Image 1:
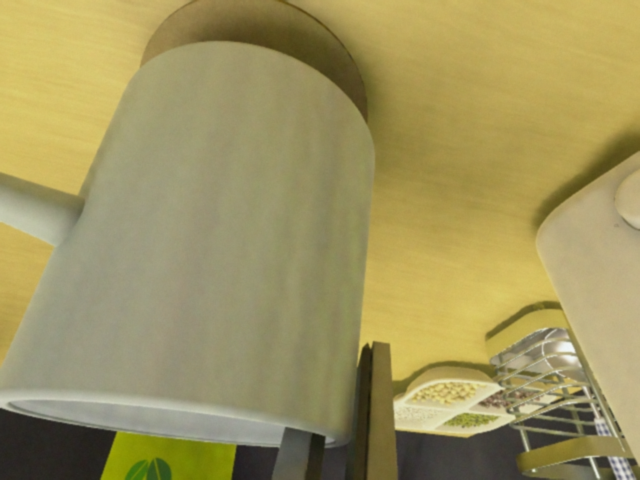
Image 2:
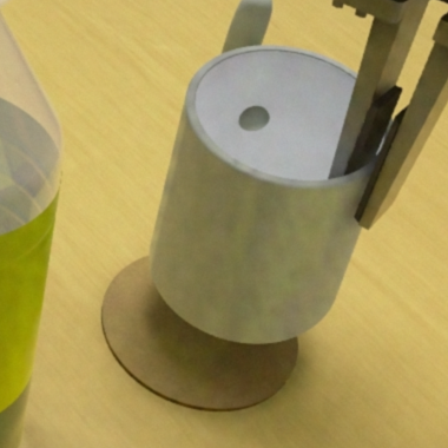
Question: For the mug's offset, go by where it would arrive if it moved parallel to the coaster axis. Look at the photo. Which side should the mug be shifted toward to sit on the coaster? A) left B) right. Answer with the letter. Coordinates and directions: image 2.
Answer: A
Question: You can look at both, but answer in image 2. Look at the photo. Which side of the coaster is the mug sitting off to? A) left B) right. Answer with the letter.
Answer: B
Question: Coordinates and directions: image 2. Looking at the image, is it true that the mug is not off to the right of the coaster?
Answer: No
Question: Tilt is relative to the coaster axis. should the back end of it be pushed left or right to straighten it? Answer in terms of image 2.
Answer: right
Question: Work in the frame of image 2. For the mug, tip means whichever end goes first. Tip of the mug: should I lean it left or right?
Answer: Left.
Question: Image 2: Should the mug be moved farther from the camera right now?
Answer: No
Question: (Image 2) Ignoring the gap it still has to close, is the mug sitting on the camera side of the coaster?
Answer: No
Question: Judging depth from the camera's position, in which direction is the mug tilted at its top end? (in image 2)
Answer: Toward the camera's position
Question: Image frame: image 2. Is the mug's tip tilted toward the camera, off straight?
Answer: No.
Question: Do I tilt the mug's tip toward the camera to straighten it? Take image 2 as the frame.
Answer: Yes.
